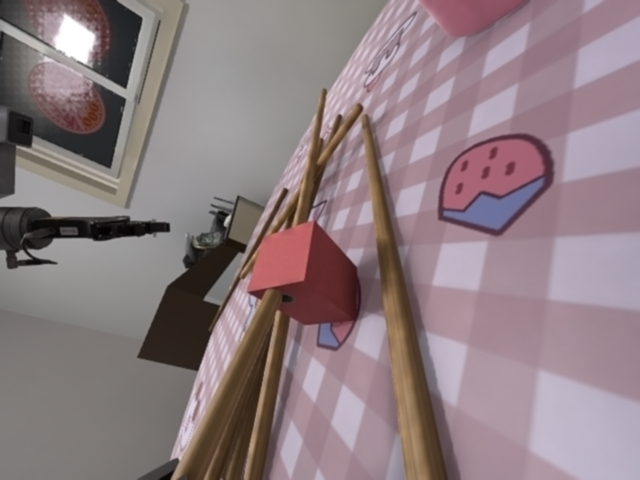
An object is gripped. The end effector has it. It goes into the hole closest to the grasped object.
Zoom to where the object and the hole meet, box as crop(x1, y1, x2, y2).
crop(150, 220, 350, 420)
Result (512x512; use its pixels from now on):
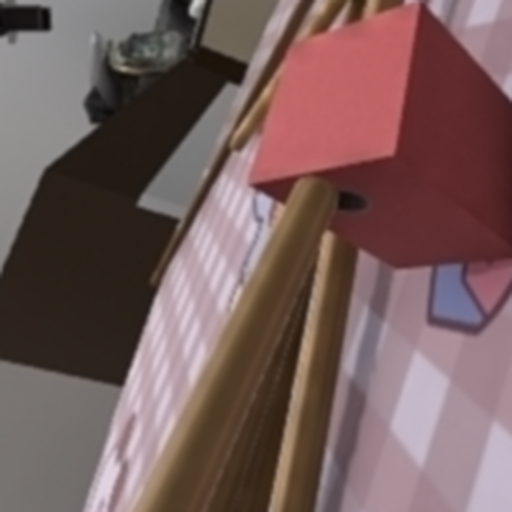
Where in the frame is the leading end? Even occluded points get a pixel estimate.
(321, 184)
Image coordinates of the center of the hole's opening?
(343, 201)
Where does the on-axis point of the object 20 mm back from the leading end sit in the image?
(233, 372)
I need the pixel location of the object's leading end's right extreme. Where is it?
(342, 192)
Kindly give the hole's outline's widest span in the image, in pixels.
50 px
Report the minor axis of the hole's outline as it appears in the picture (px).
19 px
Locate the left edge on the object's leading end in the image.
(299, 175)
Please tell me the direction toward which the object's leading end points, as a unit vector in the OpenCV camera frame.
[0.31, -0.76, 0.58]
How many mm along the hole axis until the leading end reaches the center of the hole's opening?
2.3 mm
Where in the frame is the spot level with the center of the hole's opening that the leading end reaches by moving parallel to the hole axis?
(325, 165)
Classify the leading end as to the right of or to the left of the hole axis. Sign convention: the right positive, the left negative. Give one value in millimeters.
-3.1
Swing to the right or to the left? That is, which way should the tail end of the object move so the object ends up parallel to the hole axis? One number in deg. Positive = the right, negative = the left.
11
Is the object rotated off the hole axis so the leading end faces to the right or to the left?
right
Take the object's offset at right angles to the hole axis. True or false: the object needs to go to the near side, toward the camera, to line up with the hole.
False
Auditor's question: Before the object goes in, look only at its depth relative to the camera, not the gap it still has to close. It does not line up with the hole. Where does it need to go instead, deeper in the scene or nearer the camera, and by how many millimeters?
Deeper in the scene, 9.5 mm
